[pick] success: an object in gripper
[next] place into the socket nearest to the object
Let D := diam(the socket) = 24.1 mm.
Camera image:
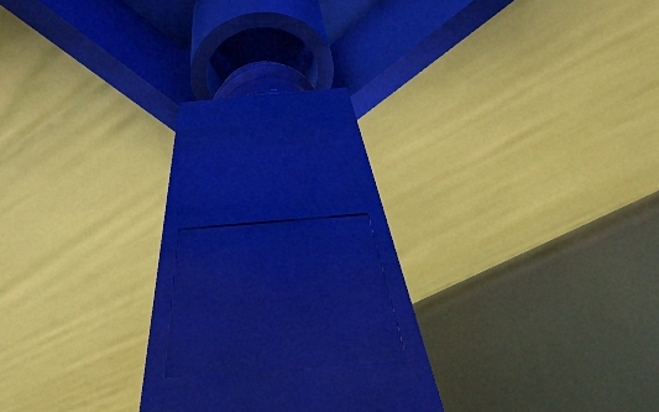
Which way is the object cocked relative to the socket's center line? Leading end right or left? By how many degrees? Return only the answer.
0°

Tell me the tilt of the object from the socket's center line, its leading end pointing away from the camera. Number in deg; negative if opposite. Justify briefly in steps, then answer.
If it were straight, the object would be seen about 35° from end-on
It's seen about 28° from end-on
Its tail end leans 35 - 28 = 7° towards the camera, so its leading end points away from the camera
Answer: +7

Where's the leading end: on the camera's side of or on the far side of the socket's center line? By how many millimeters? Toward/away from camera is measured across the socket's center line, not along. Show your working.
Leading end at (264, 103), socket at (261, 77)
Gap along the axis ≈ 7.0 mm
Pushed straight in, it lands at (262, 85)
Its miss has a component of 8.4 px away from the camera
Scale that way ≈ 3.82 px/mm
Offset = 8.4 / 3.82 = 2.2 mm
Answer: far side, 2.2 mm

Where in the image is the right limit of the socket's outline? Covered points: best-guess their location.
(318, 71)

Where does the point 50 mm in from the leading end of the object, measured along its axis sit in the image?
(276, 252)

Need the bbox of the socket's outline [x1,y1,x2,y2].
[205, 26, 317, 122]

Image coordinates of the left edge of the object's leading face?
(216, 107)

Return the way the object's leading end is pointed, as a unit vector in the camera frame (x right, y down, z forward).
[0.00, -0.55, 0.84]

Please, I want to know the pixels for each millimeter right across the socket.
4.6

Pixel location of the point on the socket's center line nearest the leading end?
(263, 94)
